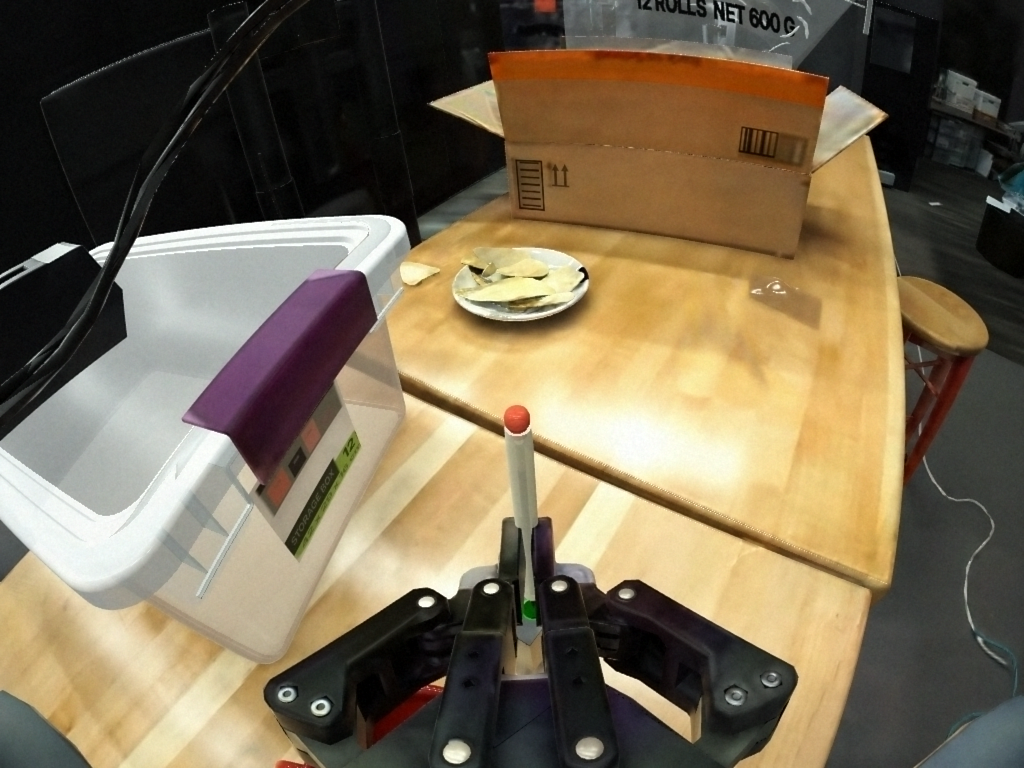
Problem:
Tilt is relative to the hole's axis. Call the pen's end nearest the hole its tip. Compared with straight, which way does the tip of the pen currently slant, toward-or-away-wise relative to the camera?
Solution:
Toward the camera
